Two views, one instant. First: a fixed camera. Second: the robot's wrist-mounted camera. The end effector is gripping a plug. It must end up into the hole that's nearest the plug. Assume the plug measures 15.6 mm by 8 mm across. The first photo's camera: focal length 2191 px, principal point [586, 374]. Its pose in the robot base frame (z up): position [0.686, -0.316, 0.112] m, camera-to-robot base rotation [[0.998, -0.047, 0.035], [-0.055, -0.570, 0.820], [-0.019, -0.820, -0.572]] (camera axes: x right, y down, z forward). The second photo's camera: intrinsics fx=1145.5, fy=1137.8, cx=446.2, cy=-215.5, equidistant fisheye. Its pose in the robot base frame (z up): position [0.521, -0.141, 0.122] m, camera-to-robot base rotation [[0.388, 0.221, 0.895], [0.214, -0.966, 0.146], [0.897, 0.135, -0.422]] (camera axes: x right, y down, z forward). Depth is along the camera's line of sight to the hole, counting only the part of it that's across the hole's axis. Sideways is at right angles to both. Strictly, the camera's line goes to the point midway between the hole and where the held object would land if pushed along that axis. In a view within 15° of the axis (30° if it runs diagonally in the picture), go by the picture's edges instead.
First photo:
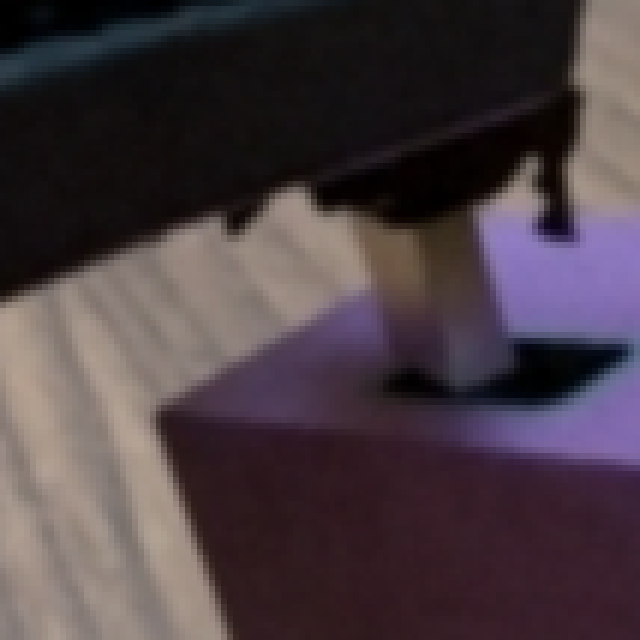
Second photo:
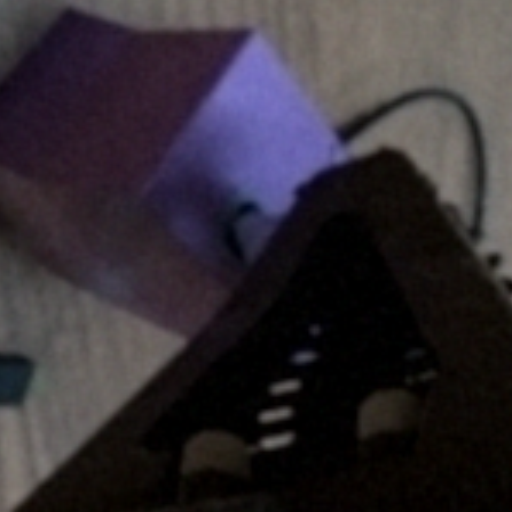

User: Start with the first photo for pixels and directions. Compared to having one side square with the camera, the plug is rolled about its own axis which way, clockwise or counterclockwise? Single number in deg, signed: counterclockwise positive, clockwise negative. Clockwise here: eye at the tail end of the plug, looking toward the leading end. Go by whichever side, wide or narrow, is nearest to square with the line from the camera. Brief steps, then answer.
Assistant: Across its leading end, its midline runs from [422, 372] to [482, 347]
Square to the camera, that would run from [420, 369] to [485, 350]
So it's rolled about 18° counterclockwise
Answer: 18
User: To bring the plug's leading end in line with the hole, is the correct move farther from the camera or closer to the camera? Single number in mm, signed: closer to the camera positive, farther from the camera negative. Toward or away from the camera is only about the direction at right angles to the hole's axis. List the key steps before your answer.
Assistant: The first photo: leading end at [452, 359], hole at [505, 369]
The second photo: leading end at [253, 247], hole at [261, 247]
Let g be the gap along the axis, d the offset away from the first photo's camera, and s the offset to the right in the first photo
s ≈ -3.2 mm
In the first photo it looks 1.6 mm out along the axis: 0.94 g + 0.34 d = 1.6
In the second photo it looks 0.3 mm across the axis (down is positive): -0.95 d - 0.3 s = 0.3
Solving: g = 1.5 mm, d = 0.7 mm
Answer: 0.7
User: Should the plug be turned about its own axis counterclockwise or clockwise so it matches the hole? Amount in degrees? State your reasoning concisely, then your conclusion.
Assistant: Across its leading end, its midline runs from [422, 372] to [482, 347]
Matched to the hole, that would run from [430, 373] to [475, 345]
So it's rolled about 22° clockwise
Answer: 22 degrees counterclockwise
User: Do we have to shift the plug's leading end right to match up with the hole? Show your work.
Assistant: Leading end at [452, 359], hole at [505, 369]
Gap along the axis ≈ 1.4 mm
Pushed straight in, it lands at [458, 379]
Its miss has a component of 47.6 px left
Scale that way ≈ 15.06 px/mm
Offset = 47.6 / 15.06 = 3.2 mm
Answer: yes
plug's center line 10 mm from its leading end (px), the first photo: [411, 218]
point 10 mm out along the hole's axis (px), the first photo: [465, 228]
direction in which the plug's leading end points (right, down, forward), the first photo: [0.25, 0.91, 0.34]
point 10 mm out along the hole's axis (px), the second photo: [305, 253]
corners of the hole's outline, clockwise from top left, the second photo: [247, 194], [300, 254], [274, 298], [219, 239]
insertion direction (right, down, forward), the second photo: [-0.82, 0.16, 0.56]
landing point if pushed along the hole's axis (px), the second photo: [247, 247]
